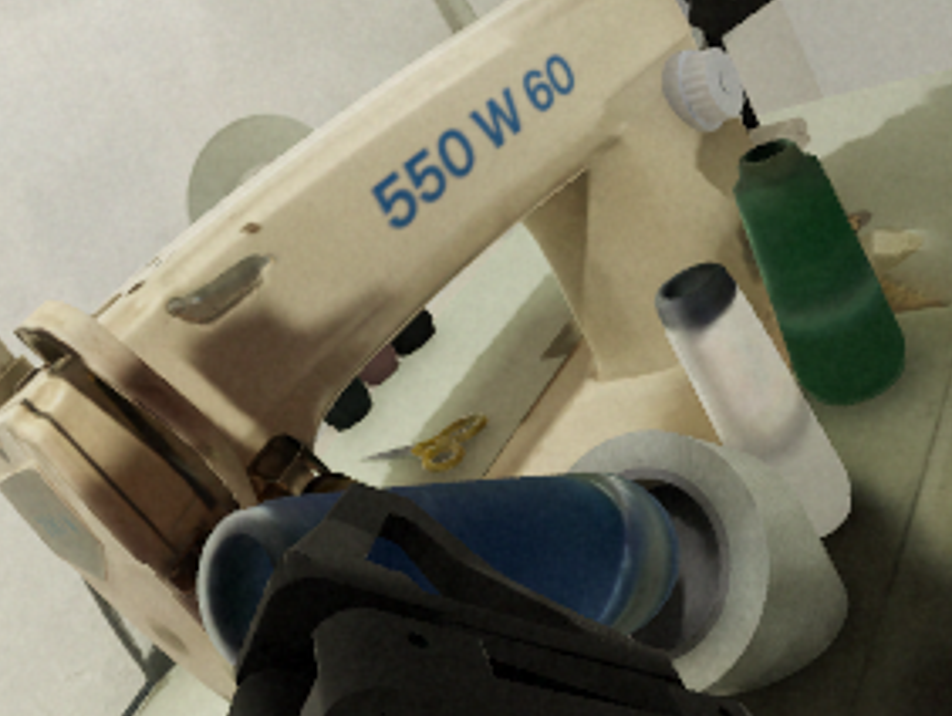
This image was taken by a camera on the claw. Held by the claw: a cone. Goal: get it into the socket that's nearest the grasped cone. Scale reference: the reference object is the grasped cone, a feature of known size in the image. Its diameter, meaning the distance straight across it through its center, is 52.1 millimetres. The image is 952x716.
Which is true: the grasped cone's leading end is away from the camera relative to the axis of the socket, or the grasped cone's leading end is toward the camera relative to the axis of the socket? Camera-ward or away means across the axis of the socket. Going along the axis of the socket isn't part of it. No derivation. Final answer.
Away

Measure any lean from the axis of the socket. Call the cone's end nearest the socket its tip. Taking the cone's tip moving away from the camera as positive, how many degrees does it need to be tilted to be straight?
-3°

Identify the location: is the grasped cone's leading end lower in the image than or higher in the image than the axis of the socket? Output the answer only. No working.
Higher

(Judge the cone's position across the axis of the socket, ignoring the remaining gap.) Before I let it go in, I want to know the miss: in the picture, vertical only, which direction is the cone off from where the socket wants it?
Up
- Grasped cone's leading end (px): [615, 554]
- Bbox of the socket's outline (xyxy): [568, 477, 721, 655]
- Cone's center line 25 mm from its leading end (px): [573, 558]
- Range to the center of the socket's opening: 30.2 cm
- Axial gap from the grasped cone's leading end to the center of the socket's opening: 4.8 mm
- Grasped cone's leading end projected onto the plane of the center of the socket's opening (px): [623, 554]
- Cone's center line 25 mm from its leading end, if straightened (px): [569, 552]
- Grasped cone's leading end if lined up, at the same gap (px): [633, 566]
